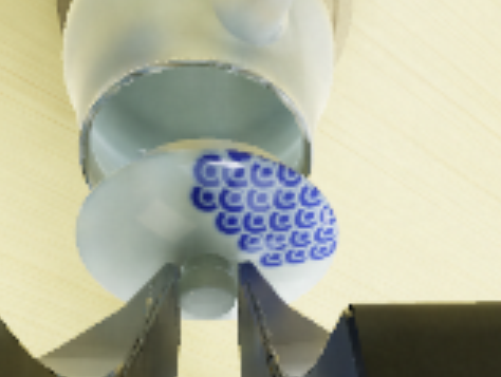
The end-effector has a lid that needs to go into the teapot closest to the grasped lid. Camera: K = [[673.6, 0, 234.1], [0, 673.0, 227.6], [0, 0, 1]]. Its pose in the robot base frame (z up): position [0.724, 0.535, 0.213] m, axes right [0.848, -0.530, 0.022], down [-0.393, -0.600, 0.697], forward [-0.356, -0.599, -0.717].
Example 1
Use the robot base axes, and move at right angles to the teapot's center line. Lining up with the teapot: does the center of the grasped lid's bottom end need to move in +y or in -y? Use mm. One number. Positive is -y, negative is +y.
-4.6
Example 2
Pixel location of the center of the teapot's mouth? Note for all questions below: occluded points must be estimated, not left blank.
[196, 164]
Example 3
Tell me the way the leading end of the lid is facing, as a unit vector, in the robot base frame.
[0.05, 0.06, -1.00]
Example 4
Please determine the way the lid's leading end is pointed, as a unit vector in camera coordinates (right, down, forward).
[-0.01, -0.75, 0.66]
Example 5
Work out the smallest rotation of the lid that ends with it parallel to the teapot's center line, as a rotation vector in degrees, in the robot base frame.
[-4, 3, 0]
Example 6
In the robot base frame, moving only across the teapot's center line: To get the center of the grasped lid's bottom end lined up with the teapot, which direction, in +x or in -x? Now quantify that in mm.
-x, 0.7 mm
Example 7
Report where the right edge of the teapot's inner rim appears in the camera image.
[306, 166]
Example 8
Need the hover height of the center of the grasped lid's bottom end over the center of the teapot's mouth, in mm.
15.4 mm
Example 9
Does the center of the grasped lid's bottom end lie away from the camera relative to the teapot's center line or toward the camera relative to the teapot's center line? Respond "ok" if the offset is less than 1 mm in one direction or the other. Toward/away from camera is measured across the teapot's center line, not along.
away
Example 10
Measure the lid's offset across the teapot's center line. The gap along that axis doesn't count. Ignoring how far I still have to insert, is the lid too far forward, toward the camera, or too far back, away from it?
It's too far back.
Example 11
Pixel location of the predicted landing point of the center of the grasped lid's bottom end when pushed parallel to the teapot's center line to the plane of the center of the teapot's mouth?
[208, 174]
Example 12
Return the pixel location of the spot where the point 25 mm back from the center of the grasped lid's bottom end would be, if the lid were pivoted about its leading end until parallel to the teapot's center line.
[207, 288]
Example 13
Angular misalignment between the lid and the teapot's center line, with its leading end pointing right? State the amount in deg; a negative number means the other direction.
0
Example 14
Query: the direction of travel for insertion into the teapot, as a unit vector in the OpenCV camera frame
[-0.02, -0.70, 0.72]
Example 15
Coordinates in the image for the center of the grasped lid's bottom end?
[208, 213]
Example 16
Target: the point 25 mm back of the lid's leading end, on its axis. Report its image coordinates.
[206, 293]
